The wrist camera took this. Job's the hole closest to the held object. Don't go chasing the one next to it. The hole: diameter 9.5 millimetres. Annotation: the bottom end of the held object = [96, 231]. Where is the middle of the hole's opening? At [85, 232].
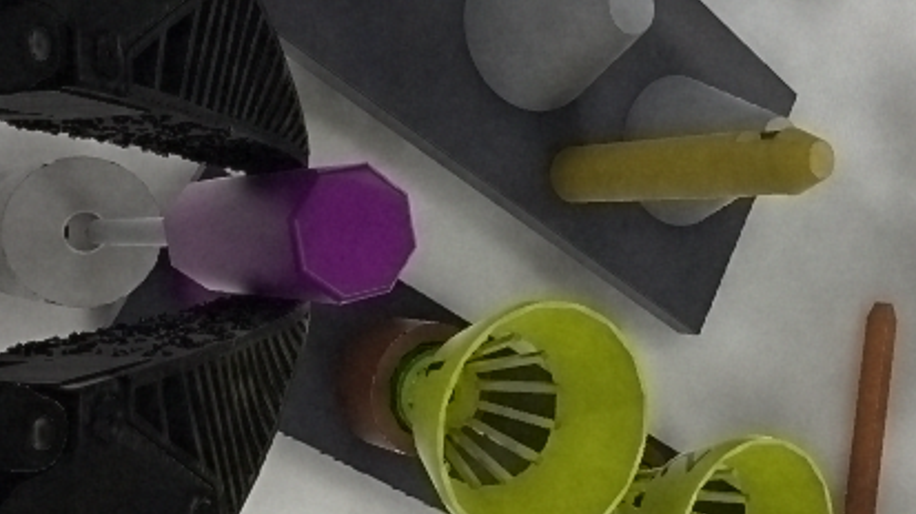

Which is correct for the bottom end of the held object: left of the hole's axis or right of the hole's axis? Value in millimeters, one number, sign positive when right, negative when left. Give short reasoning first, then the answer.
Leading end at [96, 231], hole at [85, 232]
Gap along the axis ≈ 4.1 mm
Pushed straight in, it lands at [92, 231]
Its miss has a component of 6.8 px right
Scale that way ≈ 4.36 px/mm
Offset = 6.8 / 4.36 = 1.6 mm
Answer: 1.6

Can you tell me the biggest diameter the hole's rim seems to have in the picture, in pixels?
42 px

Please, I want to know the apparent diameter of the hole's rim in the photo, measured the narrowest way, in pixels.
39 px

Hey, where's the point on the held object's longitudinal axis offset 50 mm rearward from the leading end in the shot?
[163, 232]

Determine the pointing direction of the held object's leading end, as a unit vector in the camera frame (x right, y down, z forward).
[-0.63, 0.00, 0.78]

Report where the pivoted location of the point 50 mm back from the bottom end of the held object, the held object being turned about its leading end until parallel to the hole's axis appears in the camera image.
[165, 232]
